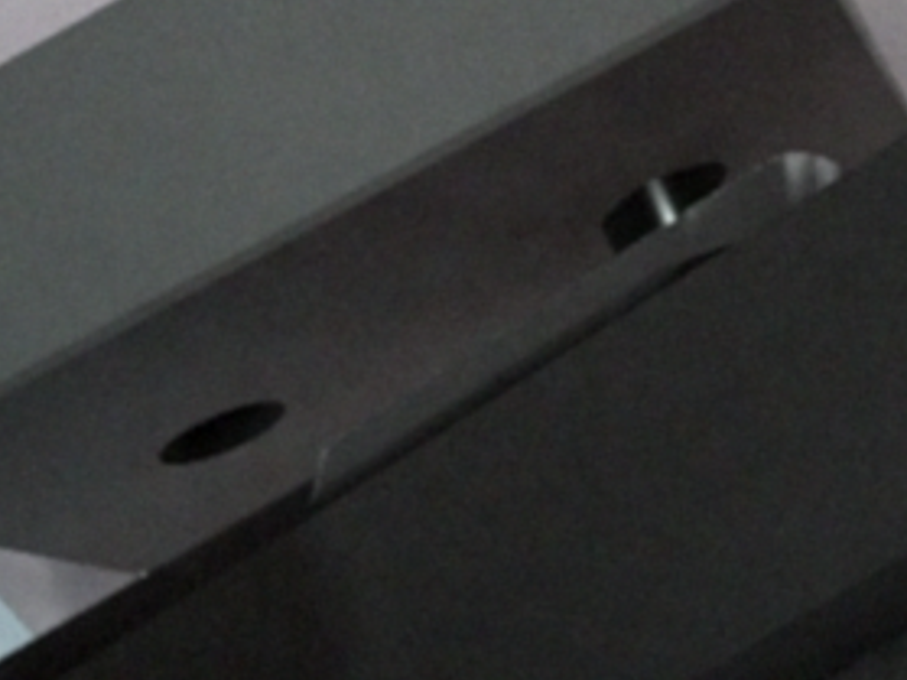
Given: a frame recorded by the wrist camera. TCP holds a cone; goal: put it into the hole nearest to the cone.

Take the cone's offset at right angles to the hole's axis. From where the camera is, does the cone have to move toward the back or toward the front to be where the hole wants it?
back
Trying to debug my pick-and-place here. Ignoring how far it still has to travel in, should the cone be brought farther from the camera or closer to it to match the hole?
Farther
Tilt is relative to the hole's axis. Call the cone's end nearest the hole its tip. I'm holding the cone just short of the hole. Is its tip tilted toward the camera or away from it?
Away from the camera.
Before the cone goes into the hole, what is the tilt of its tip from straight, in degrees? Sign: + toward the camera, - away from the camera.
-6.4°
